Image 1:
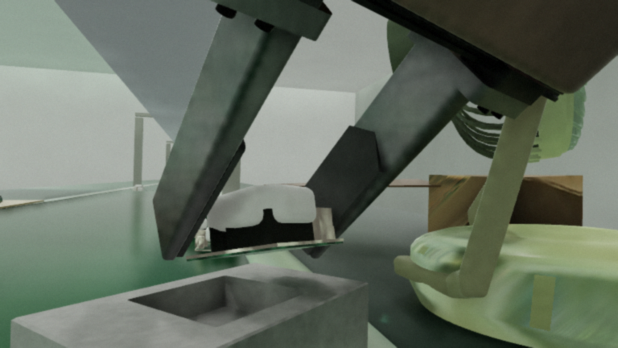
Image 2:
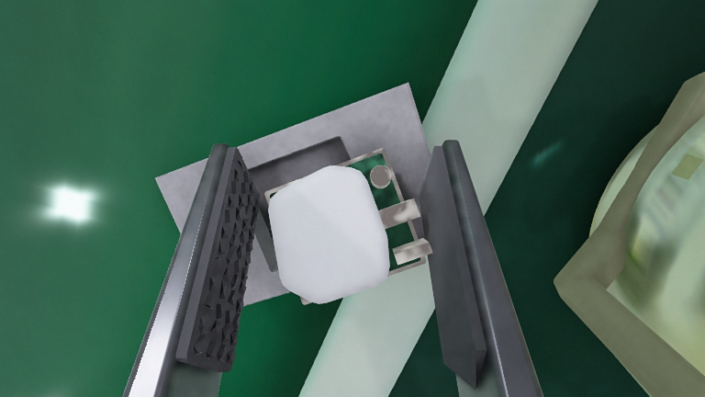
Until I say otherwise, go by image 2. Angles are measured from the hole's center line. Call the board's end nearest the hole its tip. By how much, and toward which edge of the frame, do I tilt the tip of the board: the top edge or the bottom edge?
13.0° toward the top edge

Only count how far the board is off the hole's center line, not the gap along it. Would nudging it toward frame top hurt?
No

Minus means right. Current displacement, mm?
-16 mm

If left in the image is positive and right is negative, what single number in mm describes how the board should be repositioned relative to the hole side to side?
+16 mm

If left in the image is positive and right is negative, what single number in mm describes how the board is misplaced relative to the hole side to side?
-16 mm

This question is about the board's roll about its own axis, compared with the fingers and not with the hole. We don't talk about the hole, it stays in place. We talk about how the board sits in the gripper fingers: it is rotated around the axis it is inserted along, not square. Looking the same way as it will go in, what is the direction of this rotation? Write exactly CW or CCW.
CCW

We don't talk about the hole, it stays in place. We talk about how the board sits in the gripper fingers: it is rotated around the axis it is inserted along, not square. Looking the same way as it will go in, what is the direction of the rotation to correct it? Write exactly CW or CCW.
CW

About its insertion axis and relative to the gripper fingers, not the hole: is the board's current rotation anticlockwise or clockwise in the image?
anticlockwise
